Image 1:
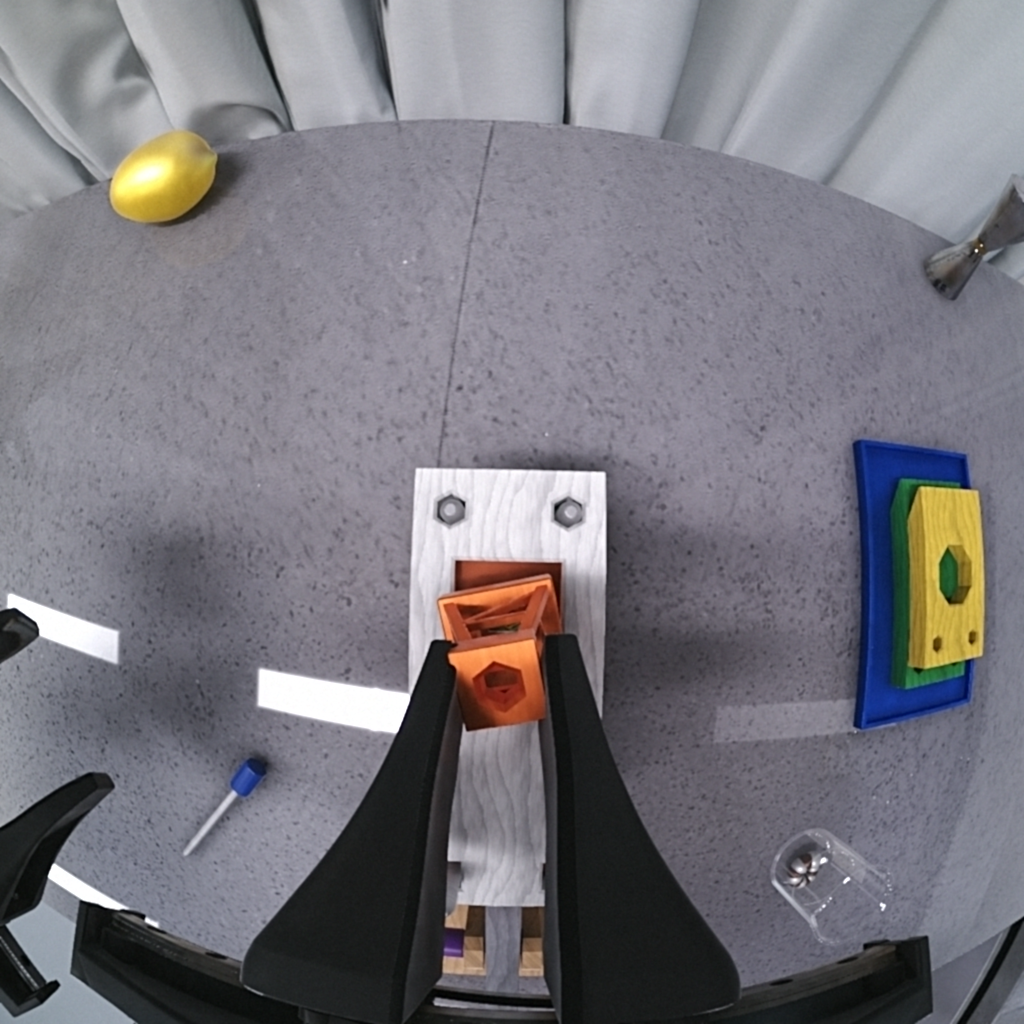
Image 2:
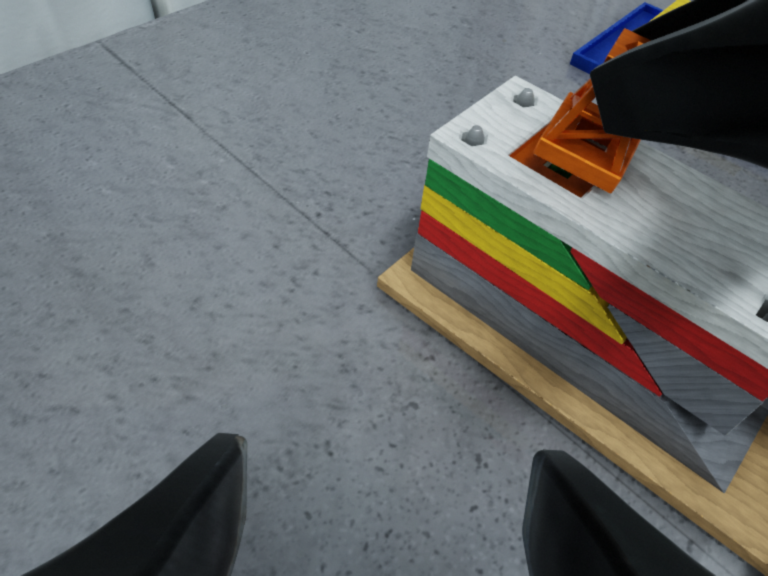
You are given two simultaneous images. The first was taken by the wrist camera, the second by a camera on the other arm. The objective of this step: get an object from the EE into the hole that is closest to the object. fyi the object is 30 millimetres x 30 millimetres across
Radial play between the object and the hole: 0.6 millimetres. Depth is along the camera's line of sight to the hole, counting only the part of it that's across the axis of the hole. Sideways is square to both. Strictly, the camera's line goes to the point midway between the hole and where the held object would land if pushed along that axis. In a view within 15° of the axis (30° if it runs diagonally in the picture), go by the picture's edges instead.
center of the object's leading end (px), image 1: (505, 637)
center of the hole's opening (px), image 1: (507, 615)
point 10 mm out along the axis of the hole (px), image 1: (507, 617)
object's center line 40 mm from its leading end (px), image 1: (499, 685)
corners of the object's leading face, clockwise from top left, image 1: (440, 594), (549, 573), (569, 677), (464, 696)
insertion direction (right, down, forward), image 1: [0.00, 0.14, 0.99]
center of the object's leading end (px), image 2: (584, 149)
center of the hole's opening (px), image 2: (566, 154)
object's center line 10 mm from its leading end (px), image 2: (597, 128)
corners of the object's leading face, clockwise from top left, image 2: (561, 107), (635, 144), (610, 195), (531, 154)
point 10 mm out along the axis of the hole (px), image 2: (574, 132)
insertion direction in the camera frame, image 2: [-0.07, 0.62, 0.78]
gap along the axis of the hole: 0.0057 m
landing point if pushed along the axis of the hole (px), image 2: (579, 162)
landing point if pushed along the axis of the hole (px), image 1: (506, 635)
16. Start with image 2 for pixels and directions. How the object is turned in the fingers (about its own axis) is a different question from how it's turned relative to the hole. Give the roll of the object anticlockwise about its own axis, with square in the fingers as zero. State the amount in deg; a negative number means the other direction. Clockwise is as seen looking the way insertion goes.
+12
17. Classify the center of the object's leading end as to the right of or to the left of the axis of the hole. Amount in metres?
right, 0.0054 m
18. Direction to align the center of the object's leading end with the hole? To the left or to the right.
left
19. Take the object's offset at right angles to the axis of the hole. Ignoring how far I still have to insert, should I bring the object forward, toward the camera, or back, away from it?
I should bring it back.
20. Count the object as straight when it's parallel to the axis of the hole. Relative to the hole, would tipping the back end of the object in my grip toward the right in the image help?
No
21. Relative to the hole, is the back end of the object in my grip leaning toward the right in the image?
Yes
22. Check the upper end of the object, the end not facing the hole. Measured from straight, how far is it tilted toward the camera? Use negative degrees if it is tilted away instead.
3°
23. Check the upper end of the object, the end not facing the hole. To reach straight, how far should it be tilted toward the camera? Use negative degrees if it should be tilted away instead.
-3°
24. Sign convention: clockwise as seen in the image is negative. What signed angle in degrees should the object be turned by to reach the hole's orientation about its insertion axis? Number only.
-12
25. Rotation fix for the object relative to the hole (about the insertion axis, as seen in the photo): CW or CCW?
CW
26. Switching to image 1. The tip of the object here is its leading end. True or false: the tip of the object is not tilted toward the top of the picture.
False
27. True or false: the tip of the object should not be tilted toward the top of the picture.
True
